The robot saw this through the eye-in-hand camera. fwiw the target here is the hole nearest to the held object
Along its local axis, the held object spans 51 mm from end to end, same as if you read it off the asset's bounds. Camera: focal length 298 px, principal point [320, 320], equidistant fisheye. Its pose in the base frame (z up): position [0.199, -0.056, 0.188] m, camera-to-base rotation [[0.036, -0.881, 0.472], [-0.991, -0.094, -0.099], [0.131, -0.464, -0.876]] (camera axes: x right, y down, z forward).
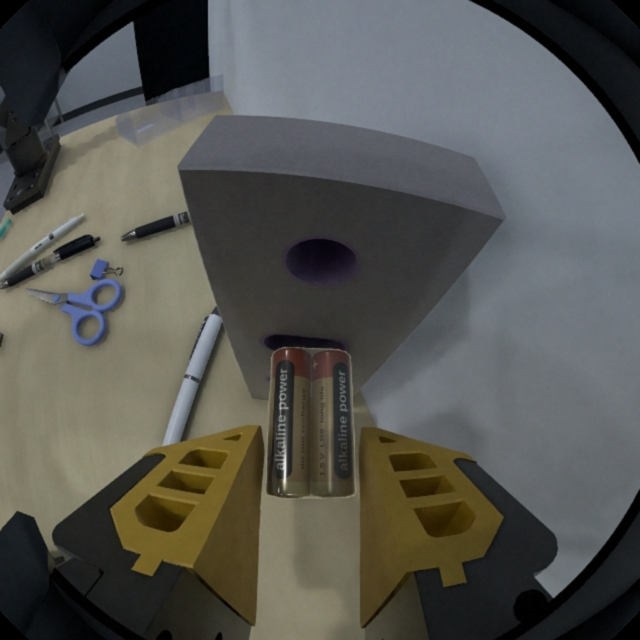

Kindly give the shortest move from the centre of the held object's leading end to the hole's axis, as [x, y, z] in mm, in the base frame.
[0.1, 2.7, -3.9]
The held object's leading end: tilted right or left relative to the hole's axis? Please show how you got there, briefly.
Leading end at [312, 352]
50 mm back along its center line: [311, 496]
If it were straight, that would be at [302, 495]
The difference has a component of 9.0 px right
At about 3.16 px/mm, that's 9.0 / 3.16 = 2.8 mm
Its tail end leans asin(2.8 / 50) = 3° that way, so its leading end points left
Final answer: left
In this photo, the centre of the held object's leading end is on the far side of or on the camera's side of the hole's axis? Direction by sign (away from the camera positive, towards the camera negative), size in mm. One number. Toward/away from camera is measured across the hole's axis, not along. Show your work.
Leading end at [312, 352], hole at [304, 346]
Gap along the axis ≈ 3.8 mm
Pushed straight in, it lands at [312, 343]
Its miss has a component of 3.9 px towards the camera
Scale that way ≈ 1.07 px/mm
Offset = 3.9 / 1.07 = 3.6 mm
Final answer: -3.6
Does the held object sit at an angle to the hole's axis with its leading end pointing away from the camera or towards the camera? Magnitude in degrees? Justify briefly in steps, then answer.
If it were straight, the held object would be seen about 68° from end-on
It's seen about 67° from end-on
Its tail end leans 68 - 67 = 1° towards the camera, so its leading end points away from the camera
Final answer: away, 1°
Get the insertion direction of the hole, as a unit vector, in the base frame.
[1.00, -0.02, 0.00]
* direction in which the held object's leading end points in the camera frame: [0.00, -0.87, 0.49]
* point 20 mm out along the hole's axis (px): [300, 398]
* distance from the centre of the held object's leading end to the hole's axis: 4.7 mm
